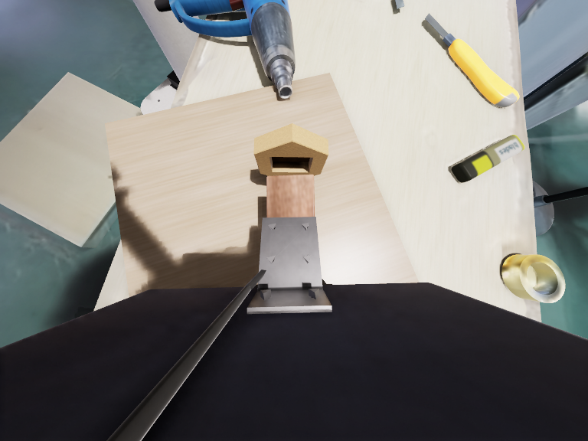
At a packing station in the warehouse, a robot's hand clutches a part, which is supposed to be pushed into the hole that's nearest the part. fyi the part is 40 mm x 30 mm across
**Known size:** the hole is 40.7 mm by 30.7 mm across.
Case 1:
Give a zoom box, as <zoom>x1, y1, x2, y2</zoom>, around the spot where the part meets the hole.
<zoom>230, 120, 340, 230</zoom>
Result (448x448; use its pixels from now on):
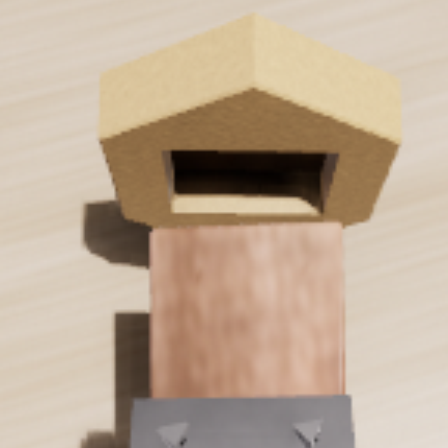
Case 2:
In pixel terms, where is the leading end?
(252, 243)
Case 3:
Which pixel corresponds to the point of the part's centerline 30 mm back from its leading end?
(253, 377)
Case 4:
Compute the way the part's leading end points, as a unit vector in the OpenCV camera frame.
[-0.01, -1.00, 0.04]
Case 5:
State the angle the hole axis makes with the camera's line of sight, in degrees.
62°
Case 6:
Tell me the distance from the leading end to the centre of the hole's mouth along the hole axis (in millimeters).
21.1 mm
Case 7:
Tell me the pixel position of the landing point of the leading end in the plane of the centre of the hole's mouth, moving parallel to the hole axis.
(252, 157)
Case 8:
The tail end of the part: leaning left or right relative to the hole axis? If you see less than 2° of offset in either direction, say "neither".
neither
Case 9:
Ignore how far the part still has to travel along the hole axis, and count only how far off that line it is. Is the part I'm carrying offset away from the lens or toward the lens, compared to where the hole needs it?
It's offset toward the lens.
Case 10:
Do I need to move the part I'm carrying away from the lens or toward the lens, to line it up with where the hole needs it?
I need to move it away from the lens.
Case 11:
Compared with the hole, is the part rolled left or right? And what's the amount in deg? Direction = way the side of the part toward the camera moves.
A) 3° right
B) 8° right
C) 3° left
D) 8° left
D
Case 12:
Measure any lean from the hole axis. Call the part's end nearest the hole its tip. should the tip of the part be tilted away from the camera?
yes
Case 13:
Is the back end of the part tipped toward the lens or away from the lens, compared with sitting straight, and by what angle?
Away from the lens, 9°
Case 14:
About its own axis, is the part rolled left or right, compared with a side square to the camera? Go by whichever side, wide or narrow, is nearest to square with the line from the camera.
left
